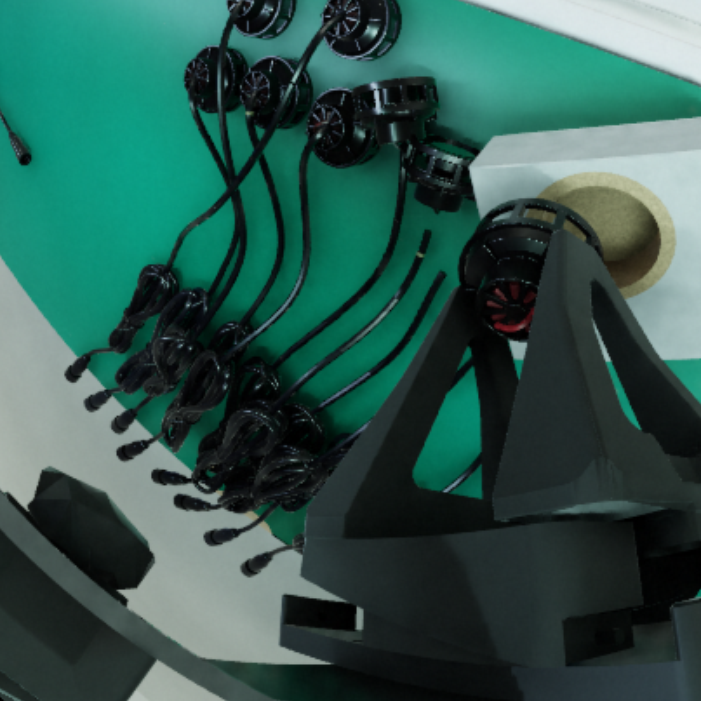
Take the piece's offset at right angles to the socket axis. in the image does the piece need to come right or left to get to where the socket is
right
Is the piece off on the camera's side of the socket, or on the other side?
the camera's side
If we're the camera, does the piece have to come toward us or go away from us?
away from us
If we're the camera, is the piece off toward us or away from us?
toward us
